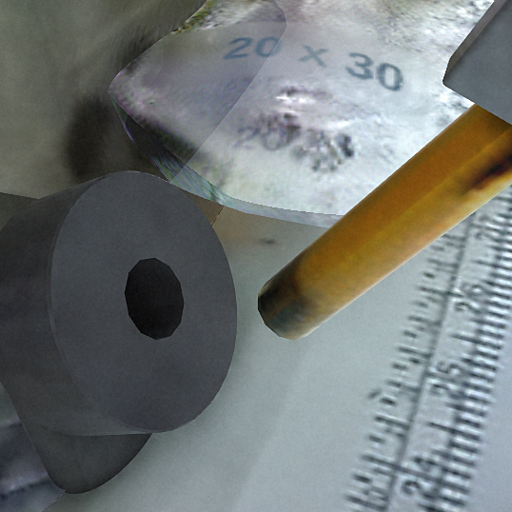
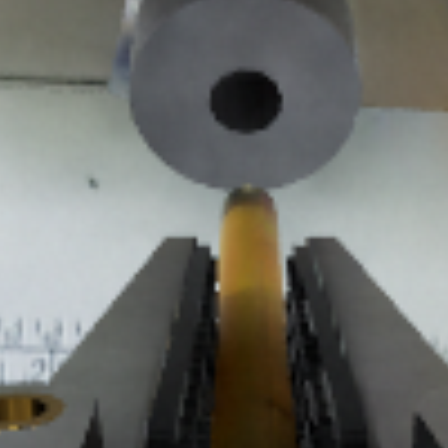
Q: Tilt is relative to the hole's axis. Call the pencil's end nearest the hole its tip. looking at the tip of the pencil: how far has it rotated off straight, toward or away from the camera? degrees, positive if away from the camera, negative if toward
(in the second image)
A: +26.0°
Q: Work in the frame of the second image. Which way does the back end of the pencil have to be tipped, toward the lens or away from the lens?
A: Away from the lens
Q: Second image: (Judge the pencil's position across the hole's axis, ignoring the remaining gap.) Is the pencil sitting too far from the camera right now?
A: Yes
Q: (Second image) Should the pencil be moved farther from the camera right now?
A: No
